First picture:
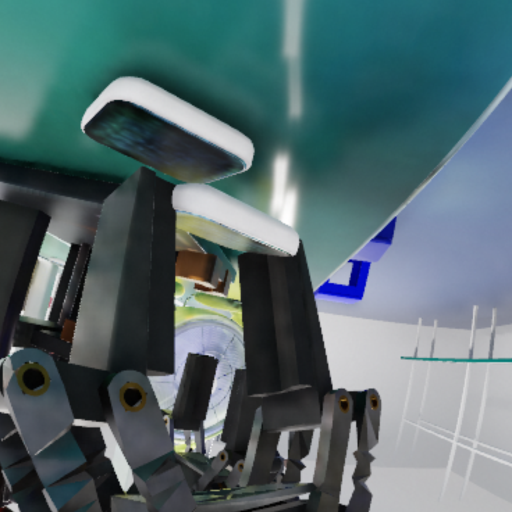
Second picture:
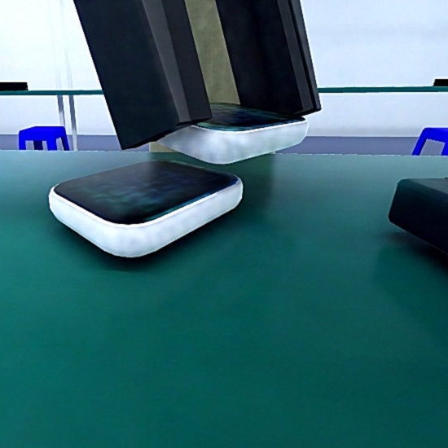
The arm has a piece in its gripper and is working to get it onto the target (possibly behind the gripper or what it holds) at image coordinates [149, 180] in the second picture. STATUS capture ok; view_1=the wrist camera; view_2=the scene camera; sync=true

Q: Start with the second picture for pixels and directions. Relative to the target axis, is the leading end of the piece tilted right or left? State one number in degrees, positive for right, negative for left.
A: -4.9
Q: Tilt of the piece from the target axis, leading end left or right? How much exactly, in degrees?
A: left, 4.9 deg
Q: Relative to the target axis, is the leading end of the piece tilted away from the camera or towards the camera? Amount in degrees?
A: away, 4.0 deg
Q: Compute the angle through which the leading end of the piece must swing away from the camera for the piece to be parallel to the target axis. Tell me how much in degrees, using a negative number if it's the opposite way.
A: -4.0
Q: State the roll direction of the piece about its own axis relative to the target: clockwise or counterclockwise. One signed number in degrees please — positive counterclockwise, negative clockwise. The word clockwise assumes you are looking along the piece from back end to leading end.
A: -4.8
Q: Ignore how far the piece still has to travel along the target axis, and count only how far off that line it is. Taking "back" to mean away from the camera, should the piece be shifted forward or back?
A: forward
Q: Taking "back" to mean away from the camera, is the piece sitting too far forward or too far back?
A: too far back
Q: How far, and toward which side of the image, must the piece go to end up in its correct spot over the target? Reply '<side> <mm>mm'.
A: left 20.4mm
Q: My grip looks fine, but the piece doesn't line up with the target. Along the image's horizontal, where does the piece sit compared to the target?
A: To the right of it.
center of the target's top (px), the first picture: (161, 149)
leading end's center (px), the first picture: (225, 204)
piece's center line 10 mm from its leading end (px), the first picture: (216, 233)
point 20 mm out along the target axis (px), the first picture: (142, 212)
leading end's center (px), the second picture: (219, 145)
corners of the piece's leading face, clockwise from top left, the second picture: (141, 141), (221, 129), (295, 149), (216, 172)
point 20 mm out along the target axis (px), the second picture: (148, 106)
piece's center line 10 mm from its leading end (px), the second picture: (224, 114)
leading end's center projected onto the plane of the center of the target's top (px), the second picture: (218, 164)
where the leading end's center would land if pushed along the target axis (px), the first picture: (229, 187)
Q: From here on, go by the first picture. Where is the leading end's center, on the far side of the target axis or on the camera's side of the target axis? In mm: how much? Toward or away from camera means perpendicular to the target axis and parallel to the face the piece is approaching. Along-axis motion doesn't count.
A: far side, 15.9 mm
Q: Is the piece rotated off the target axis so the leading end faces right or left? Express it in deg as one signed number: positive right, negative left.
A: 2.9
